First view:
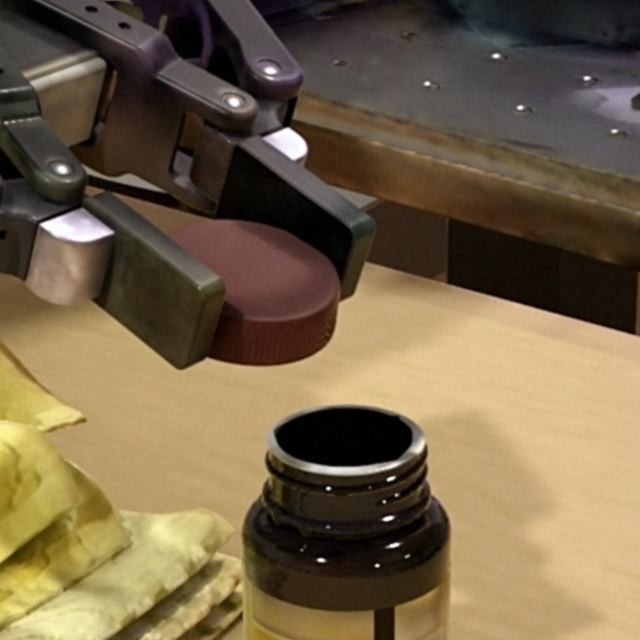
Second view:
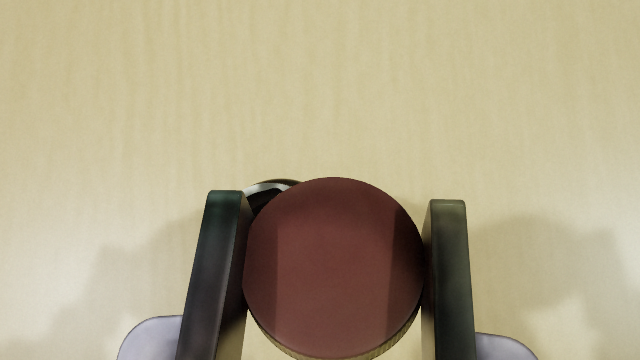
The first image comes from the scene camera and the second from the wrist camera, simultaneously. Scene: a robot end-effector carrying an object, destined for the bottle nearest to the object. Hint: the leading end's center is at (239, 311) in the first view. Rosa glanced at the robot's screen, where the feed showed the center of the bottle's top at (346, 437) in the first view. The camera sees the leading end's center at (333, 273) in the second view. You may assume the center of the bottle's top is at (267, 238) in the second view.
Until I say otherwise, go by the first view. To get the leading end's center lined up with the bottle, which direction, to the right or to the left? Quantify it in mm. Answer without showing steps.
Right, 23.0 mm
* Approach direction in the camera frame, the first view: [0.02, 0.90, 0.43]
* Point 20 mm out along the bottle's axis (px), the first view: (346, 354)
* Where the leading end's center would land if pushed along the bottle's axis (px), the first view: (241, 458)
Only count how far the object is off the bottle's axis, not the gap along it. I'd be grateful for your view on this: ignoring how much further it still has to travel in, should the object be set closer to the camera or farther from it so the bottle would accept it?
farther
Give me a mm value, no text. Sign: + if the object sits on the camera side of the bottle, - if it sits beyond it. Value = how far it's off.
10.0
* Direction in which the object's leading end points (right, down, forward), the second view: [0.07, 0.42, 0.90]
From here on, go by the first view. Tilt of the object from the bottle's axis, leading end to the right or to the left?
Left
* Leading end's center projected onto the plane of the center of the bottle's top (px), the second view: (340, 275)
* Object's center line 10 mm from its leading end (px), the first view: (246, 272)
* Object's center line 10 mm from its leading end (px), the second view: (331, 261)
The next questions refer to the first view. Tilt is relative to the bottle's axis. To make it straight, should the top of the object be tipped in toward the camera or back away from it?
It should be tipped 9.1 degrees back away from the camera.
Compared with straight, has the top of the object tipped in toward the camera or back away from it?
It has tipped 9.1 degrees in toward the camera.
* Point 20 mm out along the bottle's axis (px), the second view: (253, 231)
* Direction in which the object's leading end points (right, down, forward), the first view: [-0.15, 0.81, 0.56]
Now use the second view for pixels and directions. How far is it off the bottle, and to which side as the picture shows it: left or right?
22.3 mm to the right
